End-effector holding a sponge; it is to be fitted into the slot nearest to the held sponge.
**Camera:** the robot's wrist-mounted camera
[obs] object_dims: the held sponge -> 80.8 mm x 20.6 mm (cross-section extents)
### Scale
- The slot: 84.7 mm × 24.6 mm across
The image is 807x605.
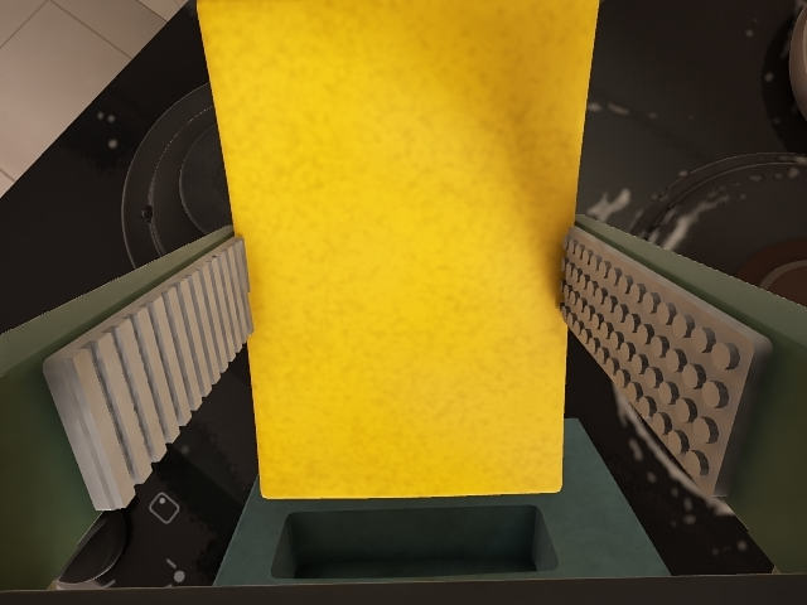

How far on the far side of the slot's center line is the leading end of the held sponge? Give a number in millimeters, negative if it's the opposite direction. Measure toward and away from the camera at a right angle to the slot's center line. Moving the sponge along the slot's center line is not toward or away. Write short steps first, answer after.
Leading end at (410, 476), slot at (413, 540)
Gap along the axis ≈ 27.4 mm
Pushed straight in, it lands at (413, 545)
Its miss has a component of 5.6 px towards the camera
Scale that way ≈ 2.82 px/mm
Offset = 5.6 / 2.82 = 2.0 mm
Answer: -2.0

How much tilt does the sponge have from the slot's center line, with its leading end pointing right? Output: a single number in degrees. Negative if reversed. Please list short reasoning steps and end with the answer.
Leading end at (410, 476)
50 mm back along its center line: (405, 307)
If it were straight, that would be at (404, 315)
The difference has a component of 2.0 px right
At about 4.01 px/mm, that's 2.0 / 4.01 = 0.5 mm
Its rear end leans asin(0.5 / 50) = 1° that way, so its leading end points left
Answer: -1

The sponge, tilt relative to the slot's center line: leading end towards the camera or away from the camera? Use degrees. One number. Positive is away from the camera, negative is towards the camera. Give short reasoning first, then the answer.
Leading end at (410, 476)
50 mm back along its center line: (405, 307)
If it were straight, that would be at (404, 315)
The difference has a component of 9.6 px away from the camera
At about 1.58 px/mm, that's 9.6 / 1.58 = 6.1 mm
Its rear end leans asin(6.1 / 50) = 7° that way, so its leading end points towards the camera
Answer: -7
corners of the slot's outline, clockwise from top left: (287, 512), (538, 504), (562, 572), (267, 581)
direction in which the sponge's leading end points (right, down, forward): [0.03, 0.97, 0.26]
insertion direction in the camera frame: [0.04, 0.93, 0.38]
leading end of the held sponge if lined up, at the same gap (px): (410, 471)
